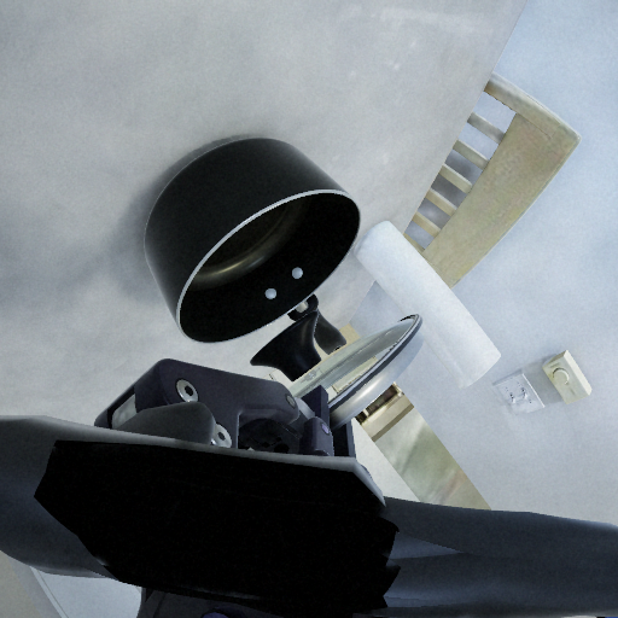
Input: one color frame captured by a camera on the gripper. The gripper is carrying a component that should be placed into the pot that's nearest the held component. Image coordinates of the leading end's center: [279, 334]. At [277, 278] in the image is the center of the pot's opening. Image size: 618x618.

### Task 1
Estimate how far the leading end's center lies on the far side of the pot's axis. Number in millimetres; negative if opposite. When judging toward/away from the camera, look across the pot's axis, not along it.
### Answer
1
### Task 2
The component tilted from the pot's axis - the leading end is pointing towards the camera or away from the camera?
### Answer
Towards
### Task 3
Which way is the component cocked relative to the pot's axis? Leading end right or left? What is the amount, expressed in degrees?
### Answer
0 degrees
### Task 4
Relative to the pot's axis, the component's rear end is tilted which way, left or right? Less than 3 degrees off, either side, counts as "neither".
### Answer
neither
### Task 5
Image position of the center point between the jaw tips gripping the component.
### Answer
[317, 415]
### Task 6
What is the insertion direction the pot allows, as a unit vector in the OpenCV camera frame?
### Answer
[-0.58, -0.76, 0.29]
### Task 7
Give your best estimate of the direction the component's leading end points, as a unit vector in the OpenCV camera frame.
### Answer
[-0.60, -0.79, 0.12]
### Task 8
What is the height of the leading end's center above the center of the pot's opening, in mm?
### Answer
35 mm
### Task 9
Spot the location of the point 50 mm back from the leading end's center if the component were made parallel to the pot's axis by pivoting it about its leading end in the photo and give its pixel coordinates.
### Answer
[320, 390]
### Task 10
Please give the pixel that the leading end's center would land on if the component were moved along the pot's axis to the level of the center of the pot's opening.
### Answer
[253, 297]
